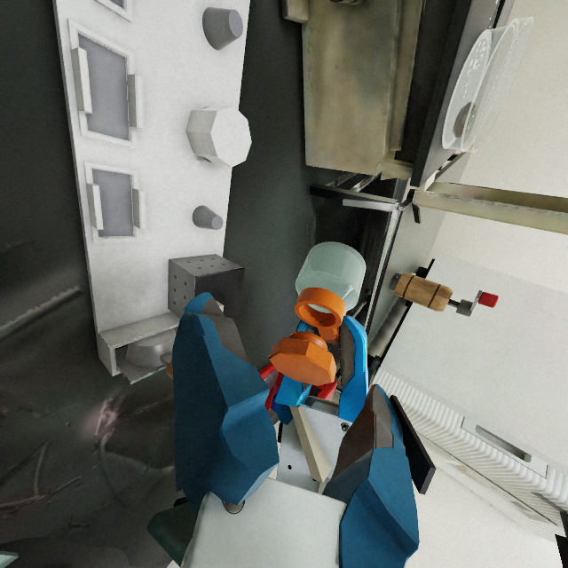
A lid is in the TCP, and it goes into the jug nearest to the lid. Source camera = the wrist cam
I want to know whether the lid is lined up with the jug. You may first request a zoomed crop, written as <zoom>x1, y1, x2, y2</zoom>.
<zoom>270, 270, 390, 390</zoom>
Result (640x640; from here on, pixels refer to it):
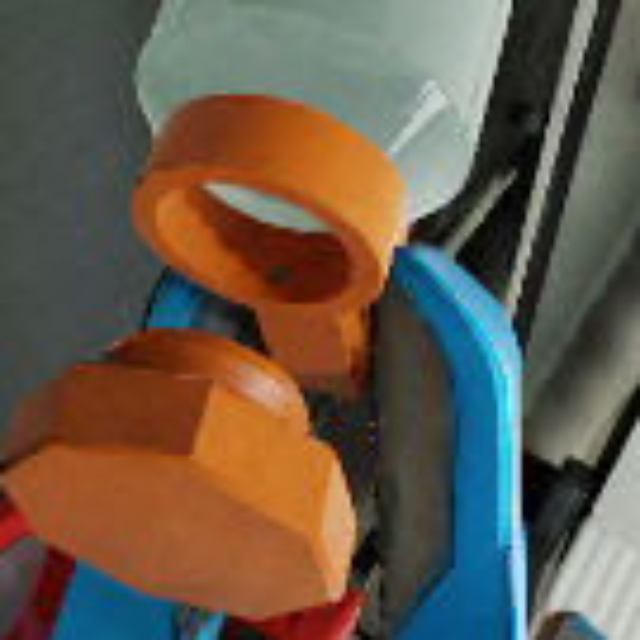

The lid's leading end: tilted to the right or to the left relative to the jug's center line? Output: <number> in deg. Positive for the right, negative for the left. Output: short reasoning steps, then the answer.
Leading end at x=206, y=383
20 mm back along its center line: x=167, y=516
If it were straight, that would be at x=158, y=517
The difference has a component of 7.8 px to the right
At about 7.77 px/mm, that's 7.8 / 7.77 = 1.0 mm
Its rear end leans asin(1.0 / 20) = 3° that way, so its leading end points to the left
Answer: -3

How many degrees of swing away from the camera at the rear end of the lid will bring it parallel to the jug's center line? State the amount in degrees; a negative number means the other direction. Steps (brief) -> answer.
If it were straight, the lid would be seen about 67° from end-on
It's seen about 62° from end-on
Its rear end leans 67 - 62 = 5° nearer to the camera, so its leading end points further from the camera
Answer: 5

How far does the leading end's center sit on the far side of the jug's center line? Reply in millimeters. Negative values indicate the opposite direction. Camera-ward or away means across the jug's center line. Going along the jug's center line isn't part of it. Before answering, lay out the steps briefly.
Leading end at x=206, y=383, jug at x=252, y=246
Gap along the axis ≈ 24.3 mm
Pushed straight in, it lands at x=257, y=241
Its miss has a component of 6.3 px nearer to the camera
Scale that way ≈ 3.22 px/mm
Offset = 6.3 / 3.22 = 2.0 mm
Answer: -2.0

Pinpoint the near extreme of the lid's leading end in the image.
x=223, y=334

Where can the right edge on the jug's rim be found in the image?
x=352, y=283

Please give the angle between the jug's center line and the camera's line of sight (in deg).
61

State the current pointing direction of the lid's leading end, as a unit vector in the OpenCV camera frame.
[0.32, -0.71, 0.62]

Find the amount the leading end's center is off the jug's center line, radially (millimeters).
2.0
